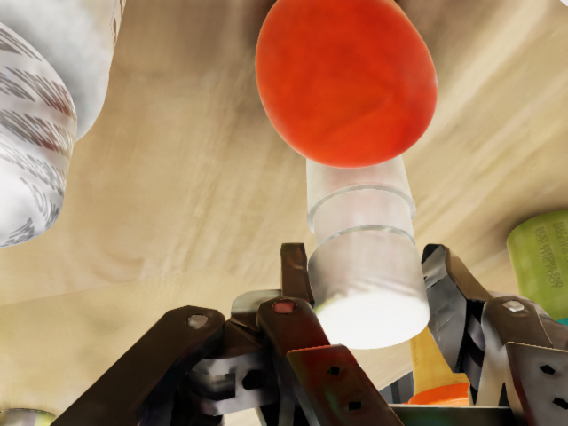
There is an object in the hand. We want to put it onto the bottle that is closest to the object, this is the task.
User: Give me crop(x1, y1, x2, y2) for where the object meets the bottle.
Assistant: crop(250, 130, 460, 340)
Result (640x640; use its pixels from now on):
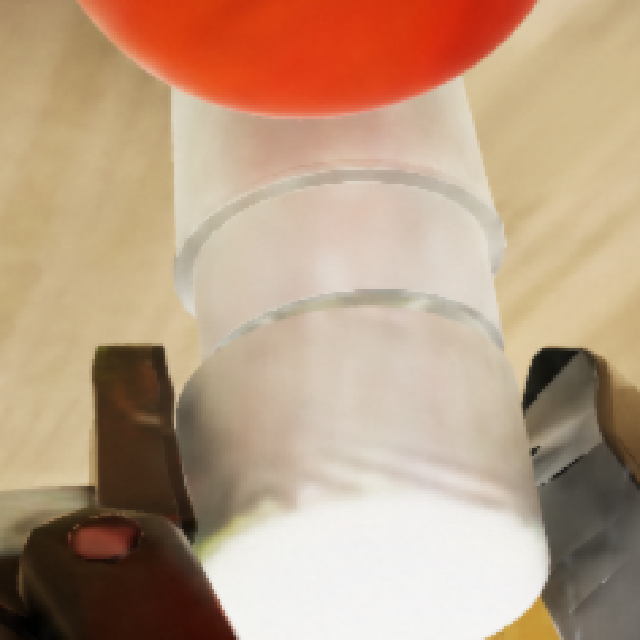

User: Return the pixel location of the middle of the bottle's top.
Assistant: (352, 372)

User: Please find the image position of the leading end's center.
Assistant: (345, 409)

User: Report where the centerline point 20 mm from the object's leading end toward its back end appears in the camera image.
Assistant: (369, 595)

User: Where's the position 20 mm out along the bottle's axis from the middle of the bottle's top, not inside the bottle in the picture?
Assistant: (375, 562)

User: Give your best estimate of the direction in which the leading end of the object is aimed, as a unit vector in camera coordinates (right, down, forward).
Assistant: [-0.02, -0.77, 0.63]

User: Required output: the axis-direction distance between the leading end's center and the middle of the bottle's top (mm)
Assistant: 4 mm

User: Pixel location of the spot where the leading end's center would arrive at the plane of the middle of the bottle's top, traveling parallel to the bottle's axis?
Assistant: (341, 375)

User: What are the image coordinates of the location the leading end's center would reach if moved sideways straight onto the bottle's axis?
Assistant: (356, 405)

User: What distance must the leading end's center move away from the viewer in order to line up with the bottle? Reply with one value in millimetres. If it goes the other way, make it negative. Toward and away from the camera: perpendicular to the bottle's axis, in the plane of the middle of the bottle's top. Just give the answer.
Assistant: 0

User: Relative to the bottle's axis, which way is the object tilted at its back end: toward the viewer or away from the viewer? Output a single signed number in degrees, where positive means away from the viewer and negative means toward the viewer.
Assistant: -5

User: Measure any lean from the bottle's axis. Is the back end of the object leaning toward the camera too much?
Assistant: Yes
